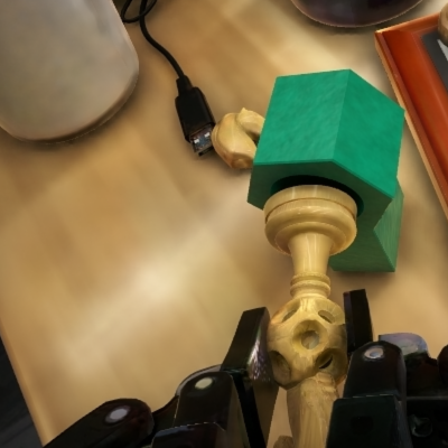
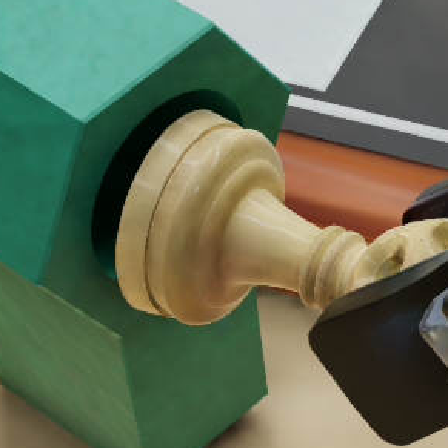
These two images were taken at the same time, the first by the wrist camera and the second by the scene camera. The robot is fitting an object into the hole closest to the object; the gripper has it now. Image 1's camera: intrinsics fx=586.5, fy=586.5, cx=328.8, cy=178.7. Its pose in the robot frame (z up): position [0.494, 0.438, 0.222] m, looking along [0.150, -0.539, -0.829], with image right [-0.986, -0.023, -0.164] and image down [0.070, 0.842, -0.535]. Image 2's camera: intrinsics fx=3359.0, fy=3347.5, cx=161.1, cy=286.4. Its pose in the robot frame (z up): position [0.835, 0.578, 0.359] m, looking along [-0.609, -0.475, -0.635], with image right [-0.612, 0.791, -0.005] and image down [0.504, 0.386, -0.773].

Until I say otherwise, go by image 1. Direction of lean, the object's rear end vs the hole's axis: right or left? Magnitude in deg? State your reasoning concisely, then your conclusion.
Leading end at [310, 211]
50 mm back along its center line: [312, 361]
If it were straight, that would be at [279, 363]
The difference has a component of 32.3 px right
At about 3.52 px/mm, that's 32.3 / 3.52 = 9.2 mm
Its rear end leans asin(9.2 / 50) = 11° that way, so its leading end points left
=> right, 11°
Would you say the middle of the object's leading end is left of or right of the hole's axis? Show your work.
Leading end at [310, 211], hole at [316, 200]
Gap along the axis ≈ 3.3 mm
Pushed straight in, it lands at [312, 203]
Its miss has a component of 4.1 px left
Scale that way ≈ 3.01 px/mm
Offset = 4.1 / 3.01 = 1.4 mm
=> left
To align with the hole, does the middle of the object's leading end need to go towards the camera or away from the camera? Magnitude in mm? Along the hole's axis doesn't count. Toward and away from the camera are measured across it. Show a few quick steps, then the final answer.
Image 1: leading end at [310, 211], hole at [316, 200]
Image 2: leading end at [175, 210], hole at [169, 186]
Let g be the gap along the axis, d the offset away from image 1's camera, and s the offset to the right in image 1
s ≈ -1.4 mm
In image 1 it looks 3.9 mm out along the axis: 0.88 g + 0.48 d = 3.9
In image 2 it looks 2.5 mm across the axis (down is positive): 0.85 d - 0.53 s = 2.5
Solving: g = 3.3 mm, d = 2.1 mm
=> towards, 2.1 mm
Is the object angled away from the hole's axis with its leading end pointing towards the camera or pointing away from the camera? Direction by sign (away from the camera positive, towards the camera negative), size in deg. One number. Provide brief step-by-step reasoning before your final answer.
If it were straight, the object would be seen about 63° from end-on
It's seen about 57° from end-on
Its rear end leans 63 - 57 = 6° towards the camera, so its leading end points away from the camera
=> 6
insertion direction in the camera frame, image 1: [0.16, -0.84, 0.51]
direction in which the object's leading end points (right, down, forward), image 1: [-0.03, -0.81, 0.58]
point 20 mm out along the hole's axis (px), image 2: [266, 247]
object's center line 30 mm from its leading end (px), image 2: [351, 275]
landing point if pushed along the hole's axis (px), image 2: [159, 200]
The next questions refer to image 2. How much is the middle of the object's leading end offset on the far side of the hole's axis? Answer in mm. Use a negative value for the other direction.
0.0
